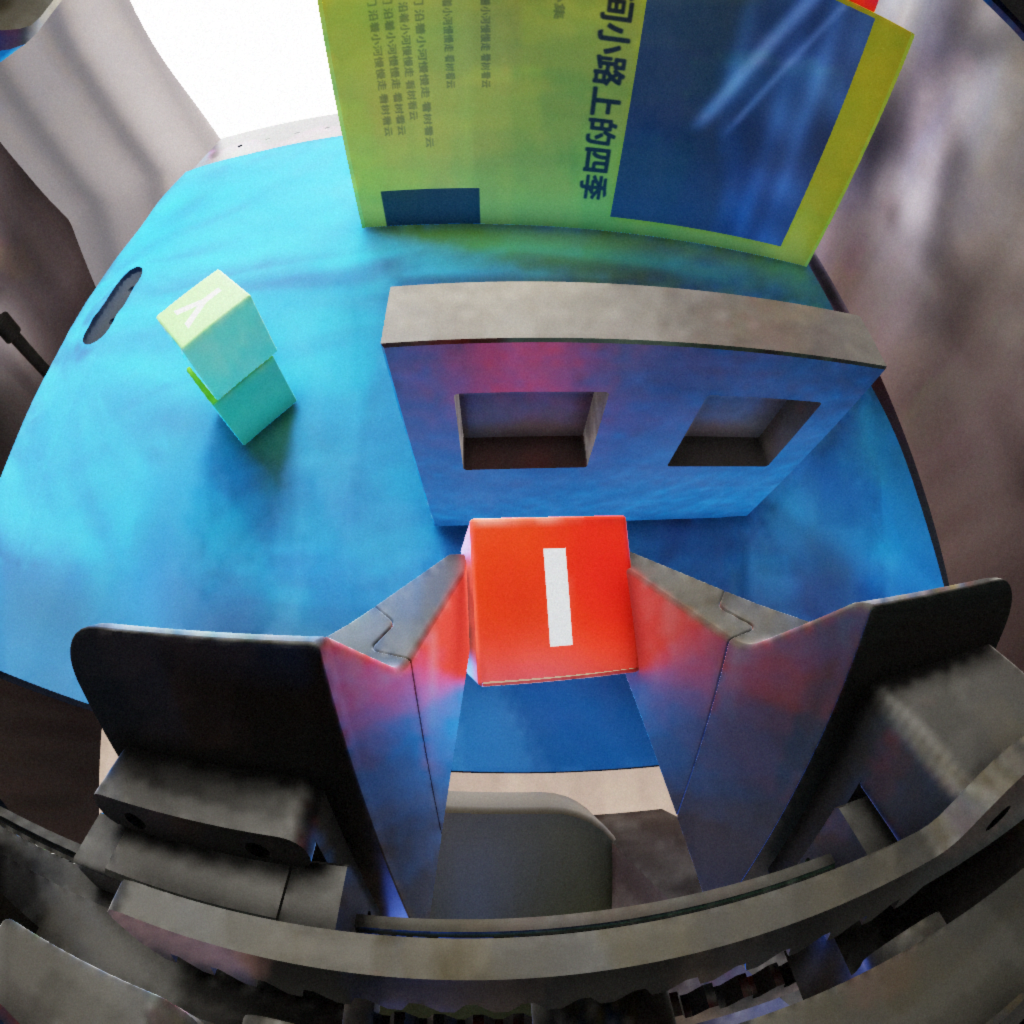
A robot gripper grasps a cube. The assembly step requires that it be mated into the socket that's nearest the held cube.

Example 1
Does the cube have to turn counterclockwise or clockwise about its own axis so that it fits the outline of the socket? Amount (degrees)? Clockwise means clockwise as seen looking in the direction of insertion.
counterclockwise, 7.2°
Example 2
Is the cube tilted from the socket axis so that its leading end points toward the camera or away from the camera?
toward
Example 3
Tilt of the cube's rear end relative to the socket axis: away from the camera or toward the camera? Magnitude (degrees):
away, 9.9°
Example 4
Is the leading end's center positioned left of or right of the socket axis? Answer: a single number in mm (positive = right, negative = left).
0.0
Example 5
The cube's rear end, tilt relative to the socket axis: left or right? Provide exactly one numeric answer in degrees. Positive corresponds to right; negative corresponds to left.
0.5
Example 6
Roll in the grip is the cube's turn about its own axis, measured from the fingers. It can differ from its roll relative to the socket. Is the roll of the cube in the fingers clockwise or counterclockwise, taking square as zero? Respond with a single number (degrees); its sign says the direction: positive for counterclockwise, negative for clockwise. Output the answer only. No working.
-7.0
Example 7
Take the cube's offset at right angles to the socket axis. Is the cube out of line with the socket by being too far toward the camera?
Yes
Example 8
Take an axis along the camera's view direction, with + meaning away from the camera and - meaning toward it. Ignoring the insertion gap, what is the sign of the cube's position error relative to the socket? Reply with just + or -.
-
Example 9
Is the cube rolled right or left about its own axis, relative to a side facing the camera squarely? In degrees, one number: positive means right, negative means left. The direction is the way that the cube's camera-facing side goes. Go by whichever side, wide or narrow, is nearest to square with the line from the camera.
12.3
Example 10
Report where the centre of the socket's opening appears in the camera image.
[528, 434]
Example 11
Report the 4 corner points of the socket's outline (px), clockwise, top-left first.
[453, 393], [609, 391], [586, 467], [463, 470]
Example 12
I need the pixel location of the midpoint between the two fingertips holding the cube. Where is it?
[527, 576]
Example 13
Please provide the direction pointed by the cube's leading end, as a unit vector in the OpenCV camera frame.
[-0.06, -0.97, 0.25]
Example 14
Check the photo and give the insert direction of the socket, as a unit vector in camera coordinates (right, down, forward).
[-0.04, -0.91, 0.41]
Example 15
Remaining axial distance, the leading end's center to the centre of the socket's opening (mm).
28.2 mm
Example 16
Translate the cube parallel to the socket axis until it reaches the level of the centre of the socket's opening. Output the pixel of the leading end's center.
[527, 421]
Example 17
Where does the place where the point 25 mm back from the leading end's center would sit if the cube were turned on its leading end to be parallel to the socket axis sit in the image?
[541, 651]
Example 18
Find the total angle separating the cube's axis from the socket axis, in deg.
9.9°
